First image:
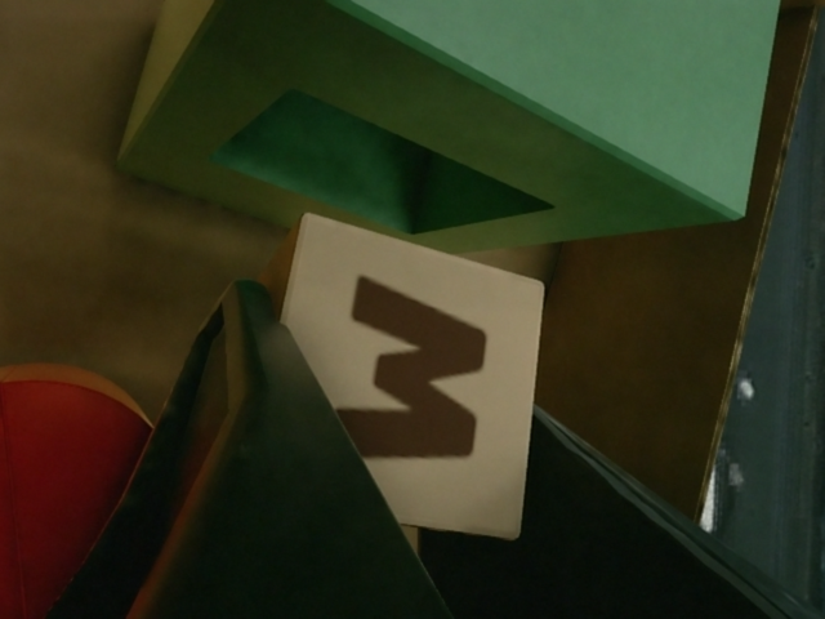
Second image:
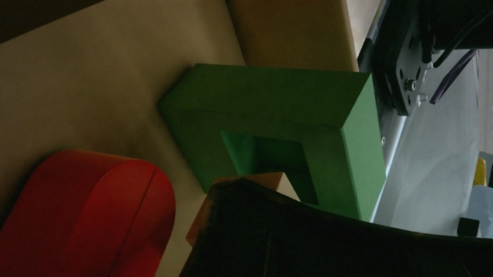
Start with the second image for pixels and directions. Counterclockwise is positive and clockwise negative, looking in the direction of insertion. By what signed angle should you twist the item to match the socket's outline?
-10°
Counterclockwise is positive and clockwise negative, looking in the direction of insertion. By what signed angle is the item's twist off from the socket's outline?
+10°
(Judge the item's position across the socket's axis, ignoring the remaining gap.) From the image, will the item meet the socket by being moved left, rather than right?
Yes
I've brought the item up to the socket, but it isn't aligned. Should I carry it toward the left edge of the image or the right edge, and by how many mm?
The left edge, 4.7 mm
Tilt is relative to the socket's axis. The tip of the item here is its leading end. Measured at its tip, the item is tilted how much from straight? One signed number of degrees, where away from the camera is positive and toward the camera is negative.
+6°
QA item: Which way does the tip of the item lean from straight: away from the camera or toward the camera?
The tip leans 6° away from the camera.
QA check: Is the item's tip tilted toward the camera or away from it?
The tip is tilted 6° away from the camera.
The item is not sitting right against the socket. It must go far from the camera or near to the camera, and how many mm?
Near to the camera, by 2.5 mm.
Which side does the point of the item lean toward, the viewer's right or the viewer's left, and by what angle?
The viewer's left, 7°
